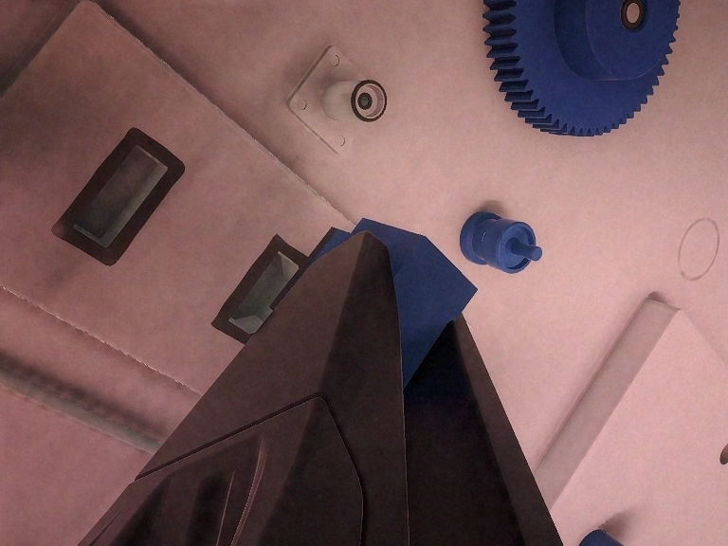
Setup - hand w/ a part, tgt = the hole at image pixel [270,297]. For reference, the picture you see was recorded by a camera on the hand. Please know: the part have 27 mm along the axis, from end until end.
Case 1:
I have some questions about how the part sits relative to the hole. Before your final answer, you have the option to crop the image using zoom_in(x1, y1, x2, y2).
zoom_in(60, 80, 440, 460)
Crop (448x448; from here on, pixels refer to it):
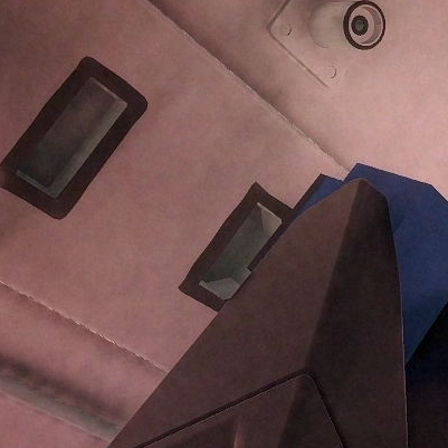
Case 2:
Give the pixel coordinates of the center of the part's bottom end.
(303, 236)
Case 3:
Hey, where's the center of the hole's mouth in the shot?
(248, 256)
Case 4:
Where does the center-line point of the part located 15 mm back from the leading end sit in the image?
(355, 263)
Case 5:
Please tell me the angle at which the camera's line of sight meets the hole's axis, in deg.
26
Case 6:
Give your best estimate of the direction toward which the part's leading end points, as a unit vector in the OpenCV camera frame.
[-0.49, -0.21, 0.85]
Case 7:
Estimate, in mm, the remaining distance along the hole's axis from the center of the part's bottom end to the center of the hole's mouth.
33 mm
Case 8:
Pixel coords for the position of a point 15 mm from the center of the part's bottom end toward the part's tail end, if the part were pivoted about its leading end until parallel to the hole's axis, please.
(354, 266)
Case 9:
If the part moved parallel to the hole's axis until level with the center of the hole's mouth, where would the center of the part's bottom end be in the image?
(226, 191)
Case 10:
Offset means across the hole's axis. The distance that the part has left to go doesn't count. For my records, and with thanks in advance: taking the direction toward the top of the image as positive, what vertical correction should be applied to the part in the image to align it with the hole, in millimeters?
-13 mm
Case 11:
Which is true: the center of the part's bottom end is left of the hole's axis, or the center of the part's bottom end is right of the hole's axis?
Left
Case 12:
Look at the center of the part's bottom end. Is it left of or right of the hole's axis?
Left
